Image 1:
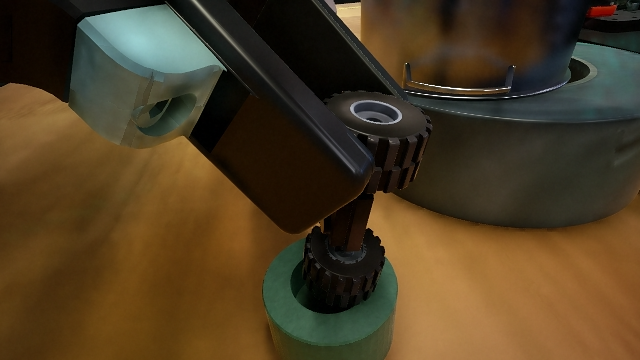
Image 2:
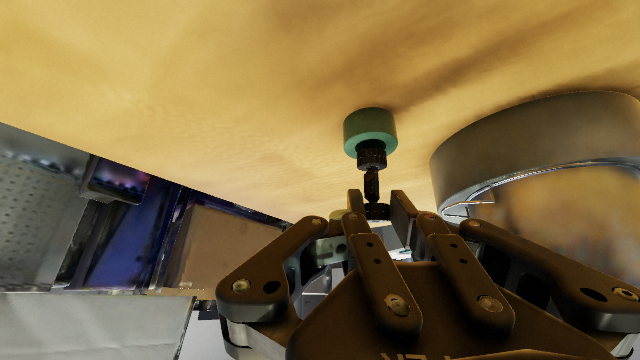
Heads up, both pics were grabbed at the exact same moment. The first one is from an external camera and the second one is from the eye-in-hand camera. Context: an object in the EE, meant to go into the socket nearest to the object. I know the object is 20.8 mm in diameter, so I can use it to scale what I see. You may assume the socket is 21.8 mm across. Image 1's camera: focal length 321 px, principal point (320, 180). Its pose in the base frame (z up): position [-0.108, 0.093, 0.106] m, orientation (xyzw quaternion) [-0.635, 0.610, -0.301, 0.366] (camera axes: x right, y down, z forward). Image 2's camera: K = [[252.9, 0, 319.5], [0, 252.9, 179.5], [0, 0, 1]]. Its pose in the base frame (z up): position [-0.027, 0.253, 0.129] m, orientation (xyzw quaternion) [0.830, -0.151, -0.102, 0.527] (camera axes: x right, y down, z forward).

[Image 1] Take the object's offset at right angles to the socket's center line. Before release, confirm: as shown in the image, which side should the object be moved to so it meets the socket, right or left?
Left
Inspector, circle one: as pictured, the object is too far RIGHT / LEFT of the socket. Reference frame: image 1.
Right
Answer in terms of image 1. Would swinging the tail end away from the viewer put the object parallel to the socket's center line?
Yes
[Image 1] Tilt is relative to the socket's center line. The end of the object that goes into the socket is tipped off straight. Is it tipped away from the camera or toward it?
away
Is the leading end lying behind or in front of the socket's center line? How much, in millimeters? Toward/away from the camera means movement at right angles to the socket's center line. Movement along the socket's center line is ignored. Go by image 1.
In front, 0.4 mm
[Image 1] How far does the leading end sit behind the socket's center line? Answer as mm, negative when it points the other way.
-0.4
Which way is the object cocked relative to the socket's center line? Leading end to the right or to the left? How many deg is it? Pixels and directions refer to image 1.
Left, 9 degrees
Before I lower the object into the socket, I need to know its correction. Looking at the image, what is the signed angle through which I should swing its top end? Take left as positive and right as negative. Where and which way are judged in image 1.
9°
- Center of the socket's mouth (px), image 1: (329, 278)
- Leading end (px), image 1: (339, 273)
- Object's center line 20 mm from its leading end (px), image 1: (350, 222)
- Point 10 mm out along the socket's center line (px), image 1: (327, 253)
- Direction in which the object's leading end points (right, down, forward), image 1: [-0.10, 0.78, 0.61]
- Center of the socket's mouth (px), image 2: (370, 147)
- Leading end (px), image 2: (371, 152)
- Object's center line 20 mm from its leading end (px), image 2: (372, 179)
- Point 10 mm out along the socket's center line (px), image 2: (371, 160)
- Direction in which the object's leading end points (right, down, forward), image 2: [0.01, -0.97, 0.25]
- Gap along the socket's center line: 2.4 mm
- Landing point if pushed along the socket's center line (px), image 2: (371, 149)
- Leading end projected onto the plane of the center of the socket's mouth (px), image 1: (339, 279)
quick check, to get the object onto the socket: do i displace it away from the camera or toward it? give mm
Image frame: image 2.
toward the camera, 2.9 mm
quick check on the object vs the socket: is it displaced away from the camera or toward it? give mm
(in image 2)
away from the camera, 2.9 mm
